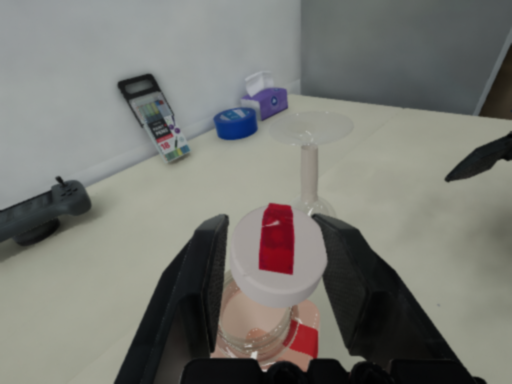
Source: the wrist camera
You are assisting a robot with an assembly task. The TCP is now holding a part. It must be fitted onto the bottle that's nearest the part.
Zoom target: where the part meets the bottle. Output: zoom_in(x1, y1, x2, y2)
zoom_in(170, 124, 430, 384)
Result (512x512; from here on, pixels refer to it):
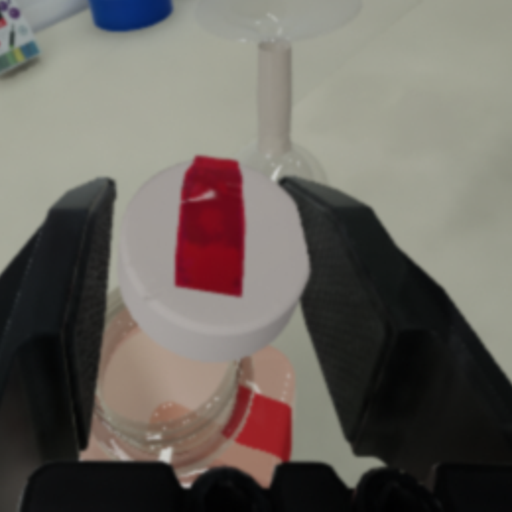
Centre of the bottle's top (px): (157, 339)
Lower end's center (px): (209, 263)
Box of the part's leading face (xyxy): [117, 188, 300, 362]
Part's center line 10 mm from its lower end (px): (213, 243)
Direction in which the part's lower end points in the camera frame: [-0.03, 0.64, 0.76]
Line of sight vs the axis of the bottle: 29°
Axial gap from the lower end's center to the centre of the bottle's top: 10.2 mm
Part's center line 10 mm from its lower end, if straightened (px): (204, 234)
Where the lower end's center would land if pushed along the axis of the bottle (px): (212, 290)
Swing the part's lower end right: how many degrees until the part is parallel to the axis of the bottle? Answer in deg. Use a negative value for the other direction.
7
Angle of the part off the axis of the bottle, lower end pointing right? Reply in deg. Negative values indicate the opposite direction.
-7
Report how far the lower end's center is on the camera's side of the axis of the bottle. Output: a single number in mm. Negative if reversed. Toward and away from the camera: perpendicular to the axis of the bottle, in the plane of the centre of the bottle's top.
-8.7
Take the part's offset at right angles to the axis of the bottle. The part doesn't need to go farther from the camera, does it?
No, it doesn't.
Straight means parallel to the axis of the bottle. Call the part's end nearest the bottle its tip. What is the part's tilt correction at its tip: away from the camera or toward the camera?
The tip needs 14° toward the camera.
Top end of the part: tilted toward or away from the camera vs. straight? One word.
toward
